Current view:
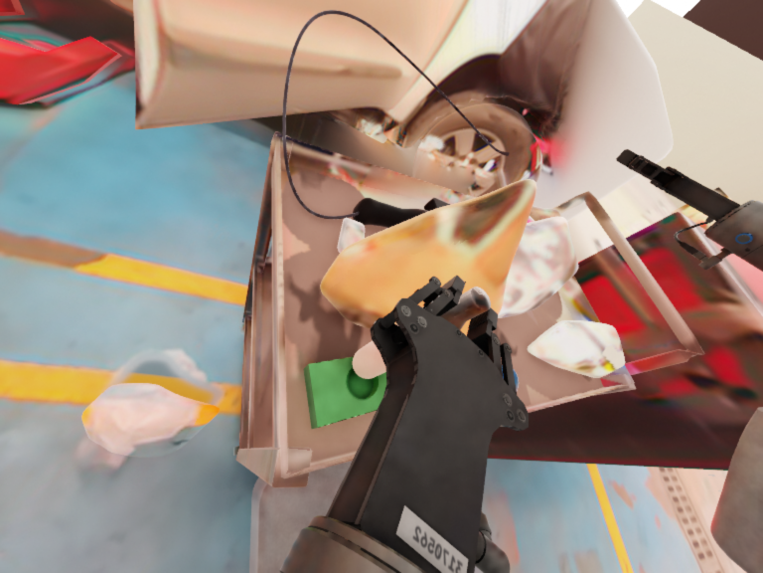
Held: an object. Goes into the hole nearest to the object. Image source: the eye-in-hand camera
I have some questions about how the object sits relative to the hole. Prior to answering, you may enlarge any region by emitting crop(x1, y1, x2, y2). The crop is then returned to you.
crop(300, 310, 420, 430)
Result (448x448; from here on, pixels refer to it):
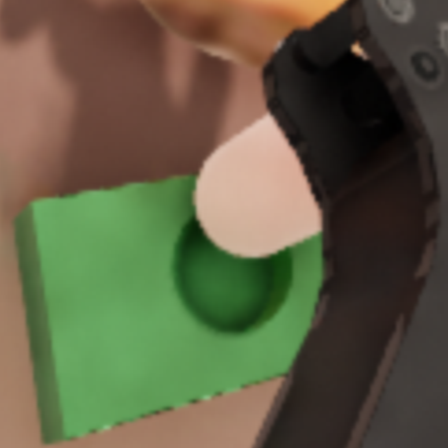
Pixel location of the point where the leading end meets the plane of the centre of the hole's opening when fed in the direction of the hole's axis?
[243, 201]
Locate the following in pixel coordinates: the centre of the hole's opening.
[233, 265]
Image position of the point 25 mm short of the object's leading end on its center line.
[288, 176]
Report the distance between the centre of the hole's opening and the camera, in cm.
30.0 cm
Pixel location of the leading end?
[245, 200]
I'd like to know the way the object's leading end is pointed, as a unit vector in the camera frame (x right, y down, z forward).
[-0.52, 0.47, 0.71]
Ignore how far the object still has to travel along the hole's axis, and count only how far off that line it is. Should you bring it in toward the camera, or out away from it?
In toward the camera
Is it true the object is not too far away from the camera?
No
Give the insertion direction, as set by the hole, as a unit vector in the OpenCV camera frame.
[-0.46, 0.46, 0.76]
